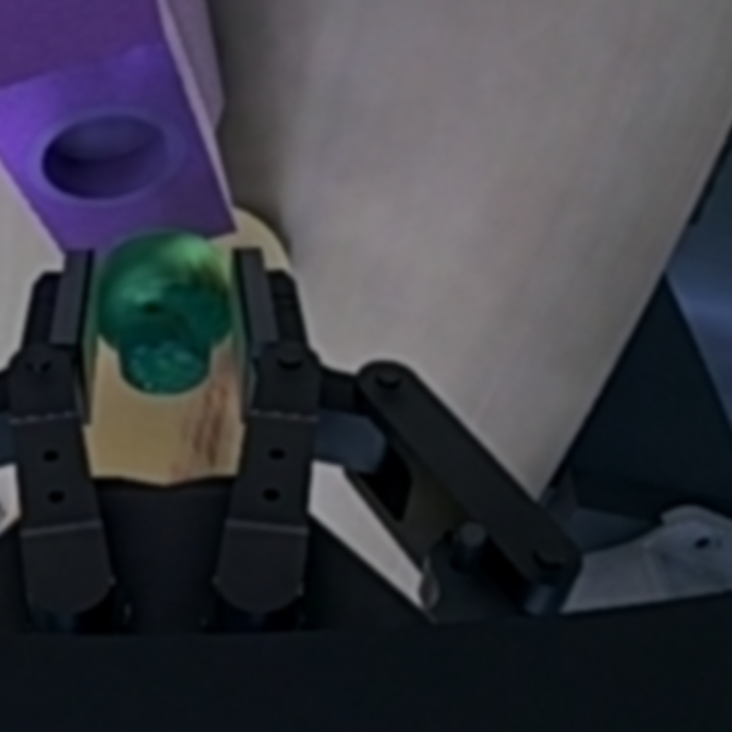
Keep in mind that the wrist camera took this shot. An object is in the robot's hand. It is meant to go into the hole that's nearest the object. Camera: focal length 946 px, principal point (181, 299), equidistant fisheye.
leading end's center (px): (163, 274)
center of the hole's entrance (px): (106, 159)
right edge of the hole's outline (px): (171, 148)
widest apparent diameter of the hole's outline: 132 px
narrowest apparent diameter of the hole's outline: 83 px
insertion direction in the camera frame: [-0.17, -0.85, 0.50]
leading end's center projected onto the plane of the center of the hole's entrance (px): (141, 155)
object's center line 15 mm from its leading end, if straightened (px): (174, 328)
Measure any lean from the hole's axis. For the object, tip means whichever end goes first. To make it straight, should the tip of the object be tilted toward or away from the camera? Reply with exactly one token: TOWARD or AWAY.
TOWARD
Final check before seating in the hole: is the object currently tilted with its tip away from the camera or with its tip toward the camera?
It is tilted with its tip 10.7° away from the camera.
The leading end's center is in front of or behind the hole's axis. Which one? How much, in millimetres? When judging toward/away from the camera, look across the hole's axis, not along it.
1 mm behind
